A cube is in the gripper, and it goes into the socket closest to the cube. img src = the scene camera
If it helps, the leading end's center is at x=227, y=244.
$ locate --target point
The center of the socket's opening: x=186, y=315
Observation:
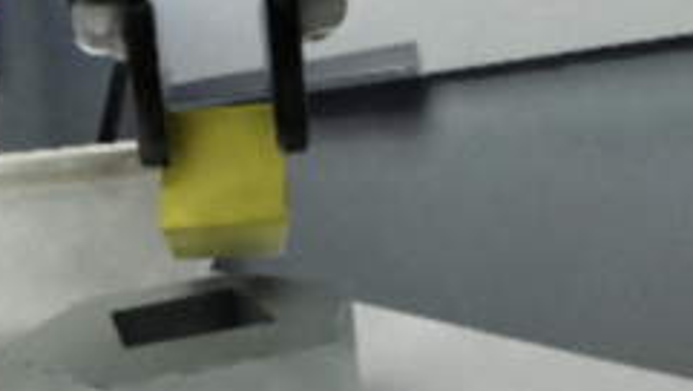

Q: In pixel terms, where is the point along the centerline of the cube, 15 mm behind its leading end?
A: x=225, y=183
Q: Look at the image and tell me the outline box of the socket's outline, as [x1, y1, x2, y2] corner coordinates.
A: [109, 288, 273, 346]
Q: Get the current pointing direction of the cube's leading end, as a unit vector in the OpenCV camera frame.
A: [0.06, 0.90, -0.43]
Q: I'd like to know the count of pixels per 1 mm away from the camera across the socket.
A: 1.3
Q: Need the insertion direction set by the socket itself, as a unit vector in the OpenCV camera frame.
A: [0.10, 1.00, -0.02]
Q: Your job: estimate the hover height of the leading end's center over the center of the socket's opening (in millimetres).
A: 10.5
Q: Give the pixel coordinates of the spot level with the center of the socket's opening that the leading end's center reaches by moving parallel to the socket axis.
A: x=231, y=289
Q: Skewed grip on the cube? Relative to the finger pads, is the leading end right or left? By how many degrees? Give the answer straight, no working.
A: 2° left
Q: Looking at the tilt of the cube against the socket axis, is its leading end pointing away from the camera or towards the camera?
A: Towards
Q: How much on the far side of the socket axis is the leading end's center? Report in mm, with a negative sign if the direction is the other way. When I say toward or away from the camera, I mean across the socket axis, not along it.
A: 17.5
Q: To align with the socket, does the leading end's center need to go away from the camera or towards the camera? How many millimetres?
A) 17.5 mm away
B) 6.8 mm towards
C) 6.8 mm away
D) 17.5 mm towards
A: D
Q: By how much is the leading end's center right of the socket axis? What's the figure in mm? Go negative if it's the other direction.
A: 10.1
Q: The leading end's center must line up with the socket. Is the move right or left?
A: Left
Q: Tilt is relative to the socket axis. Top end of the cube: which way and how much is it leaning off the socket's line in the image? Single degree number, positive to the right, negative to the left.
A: 4°
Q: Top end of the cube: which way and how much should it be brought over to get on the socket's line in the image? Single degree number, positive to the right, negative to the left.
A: -4°
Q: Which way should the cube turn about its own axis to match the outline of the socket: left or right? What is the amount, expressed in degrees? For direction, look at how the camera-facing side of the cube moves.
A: 16° right
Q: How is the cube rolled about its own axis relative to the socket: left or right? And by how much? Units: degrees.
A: 16° left
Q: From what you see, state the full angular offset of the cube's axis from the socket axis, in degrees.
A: 25
